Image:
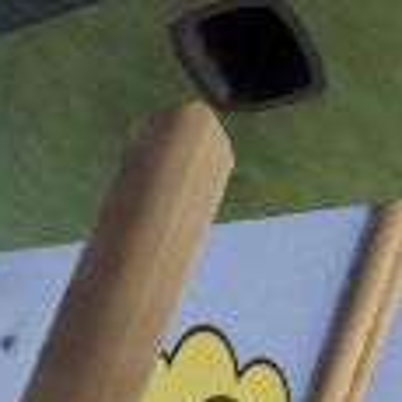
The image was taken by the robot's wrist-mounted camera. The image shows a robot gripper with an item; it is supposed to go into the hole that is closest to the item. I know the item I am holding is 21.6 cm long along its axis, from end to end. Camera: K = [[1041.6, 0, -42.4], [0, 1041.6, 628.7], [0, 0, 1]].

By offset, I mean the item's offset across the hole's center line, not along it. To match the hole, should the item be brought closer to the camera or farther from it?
Farther

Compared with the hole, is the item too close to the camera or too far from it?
Too close

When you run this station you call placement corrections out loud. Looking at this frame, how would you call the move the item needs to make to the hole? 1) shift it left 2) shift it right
2

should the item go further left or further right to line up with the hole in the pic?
further right

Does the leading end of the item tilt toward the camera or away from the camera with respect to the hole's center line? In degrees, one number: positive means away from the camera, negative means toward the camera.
6

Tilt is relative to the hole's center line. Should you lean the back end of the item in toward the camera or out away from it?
away

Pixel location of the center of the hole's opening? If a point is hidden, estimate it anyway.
(246, 58)

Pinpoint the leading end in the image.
(188, 132)

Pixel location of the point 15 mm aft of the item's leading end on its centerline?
(121, 301)

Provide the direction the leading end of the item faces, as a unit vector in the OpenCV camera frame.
[0.36, -0.90, 0.25]

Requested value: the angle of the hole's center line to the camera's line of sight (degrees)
50 degrees

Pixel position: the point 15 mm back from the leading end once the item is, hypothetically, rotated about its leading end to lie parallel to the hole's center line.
(115, 312)

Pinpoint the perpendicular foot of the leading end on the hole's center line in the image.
(202, 167)

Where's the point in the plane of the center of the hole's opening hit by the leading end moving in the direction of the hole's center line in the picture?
(234, 19)
